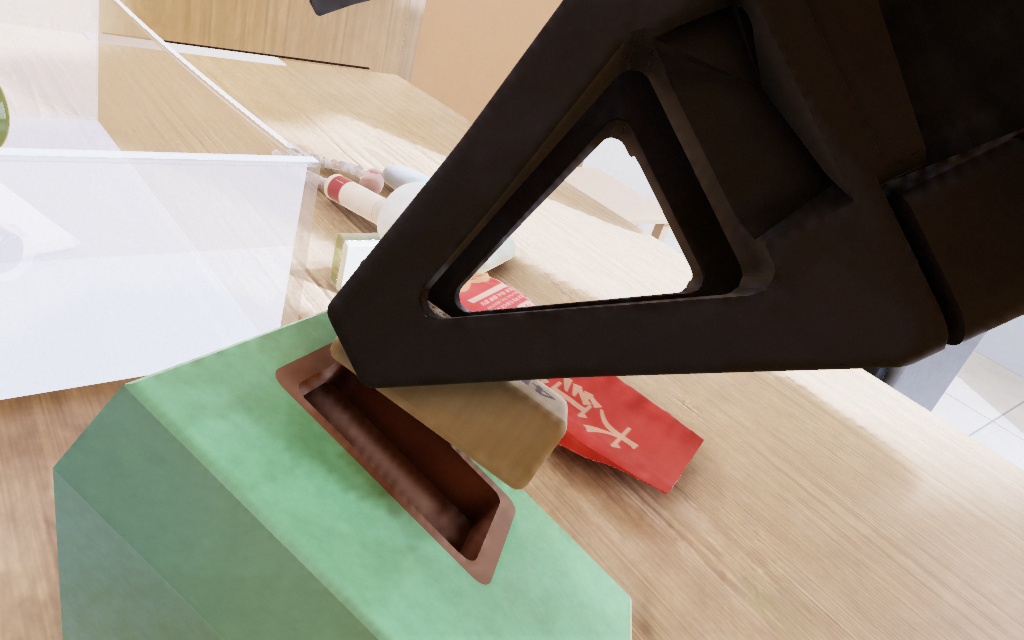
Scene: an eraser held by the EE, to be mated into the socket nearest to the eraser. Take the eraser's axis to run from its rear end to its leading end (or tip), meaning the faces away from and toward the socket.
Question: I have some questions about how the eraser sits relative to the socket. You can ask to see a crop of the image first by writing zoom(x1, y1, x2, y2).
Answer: zoom(160, 200, 600, 640)
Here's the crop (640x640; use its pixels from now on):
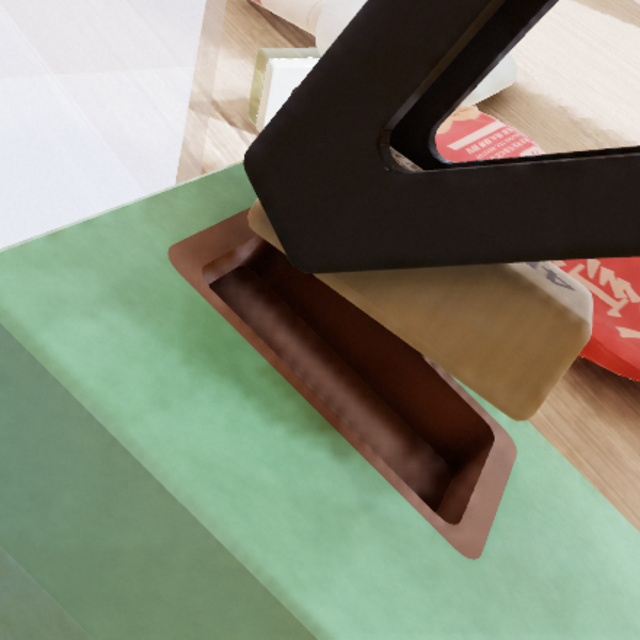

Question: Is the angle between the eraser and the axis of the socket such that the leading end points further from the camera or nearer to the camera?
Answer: Nearer

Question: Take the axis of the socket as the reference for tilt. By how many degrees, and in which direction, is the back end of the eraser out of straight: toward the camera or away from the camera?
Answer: 8°, away from the camera

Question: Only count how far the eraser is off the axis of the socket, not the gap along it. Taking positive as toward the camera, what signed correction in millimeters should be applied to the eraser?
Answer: +3 mm

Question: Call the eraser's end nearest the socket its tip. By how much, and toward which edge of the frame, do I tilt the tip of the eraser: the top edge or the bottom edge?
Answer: 10° toward the top edge

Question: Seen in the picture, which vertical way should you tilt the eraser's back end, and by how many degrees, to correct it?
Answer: Down, 10°

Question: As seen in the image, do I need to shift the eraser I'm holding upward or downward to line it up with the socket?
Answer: downward

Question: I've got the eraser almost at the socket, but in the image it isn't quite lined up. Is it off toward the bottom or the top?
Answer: top

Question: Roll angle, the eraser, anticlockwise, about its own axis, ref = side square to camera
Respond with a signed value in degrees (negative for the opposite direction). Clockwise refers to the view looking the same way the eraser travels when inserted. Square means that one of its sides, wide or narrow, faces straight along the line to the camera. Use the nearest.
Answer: -3
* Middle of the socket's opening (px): x=361, y=360
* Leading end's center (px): x=400, y=307
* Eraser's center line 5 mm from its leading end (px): x=424, y=274
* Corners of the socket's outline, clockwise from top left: x=193, y=271, x=285, y=220, x=497, y=433, x=455, y=533
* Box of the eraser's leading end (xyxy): [235, 206, 537, 433]
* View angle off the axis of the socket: 63°
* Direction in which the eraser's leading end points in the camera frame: [-0.58, 0.81, 0.08]
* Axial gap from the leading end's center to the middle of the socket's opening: 7 mm
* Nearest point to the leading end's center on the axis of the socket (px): x=401, y=321
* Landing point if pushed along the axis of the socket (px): x=361, y=346
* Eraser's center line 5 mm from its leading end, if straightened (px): x=428, y=280
